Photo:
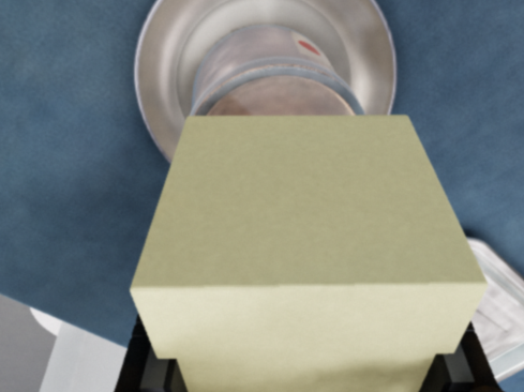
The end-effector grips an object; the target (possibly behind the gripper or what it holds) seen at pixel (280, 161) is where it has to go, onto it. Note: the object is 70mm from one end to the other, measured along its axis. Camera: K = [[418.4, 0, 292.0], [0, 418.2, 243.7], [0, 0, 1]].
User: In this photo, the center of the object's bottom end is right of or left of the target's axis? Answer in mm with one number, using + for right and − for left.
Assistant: 2.1

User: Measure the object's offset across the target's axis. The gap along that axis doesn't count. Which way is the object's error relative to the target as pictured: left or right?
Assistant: Right

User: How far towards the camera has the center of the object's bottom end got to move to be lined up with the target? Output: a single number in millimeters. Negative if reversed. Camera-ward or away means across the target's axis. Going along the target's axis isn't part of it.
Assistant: -4.2

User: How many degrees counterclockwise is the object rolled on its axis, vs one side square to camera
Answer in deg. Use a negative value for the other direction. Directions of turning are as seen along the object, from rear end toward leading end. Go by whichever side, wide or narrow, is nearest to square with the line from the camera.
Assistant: -3

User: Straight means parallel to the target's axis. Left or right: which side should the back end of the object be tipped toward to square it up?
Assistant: Right

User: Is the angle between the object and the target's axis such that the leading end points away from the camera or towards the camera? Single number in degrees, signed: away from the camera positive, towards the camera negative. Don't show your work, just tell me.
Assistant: 0

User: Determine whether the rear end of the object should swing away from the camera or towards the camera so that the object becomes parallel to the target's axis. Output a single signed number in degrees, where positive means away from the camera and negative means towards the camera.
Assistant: 0

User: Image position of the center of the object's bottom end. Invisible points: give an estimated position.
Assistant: [296, 203]

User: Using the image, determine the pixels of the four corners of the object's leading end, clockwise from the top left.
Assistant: [186, 114], [408, 113], [375, 266], [213, 269]

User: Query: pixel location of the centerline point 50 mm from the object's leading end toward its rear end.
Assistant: [302, 313]

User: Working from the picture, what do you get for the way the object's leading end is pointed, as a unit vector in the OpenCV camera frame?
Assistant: [-0.03, -0.69, 0.72]

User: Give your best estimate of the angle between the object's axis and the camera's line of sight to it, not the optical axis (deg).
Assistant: 38°

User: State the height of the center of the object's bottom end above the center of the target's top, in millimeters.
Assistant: 37.3 mm

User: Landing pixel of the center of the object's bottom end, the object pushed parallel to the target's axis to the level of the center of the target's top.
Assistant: [283, 152]
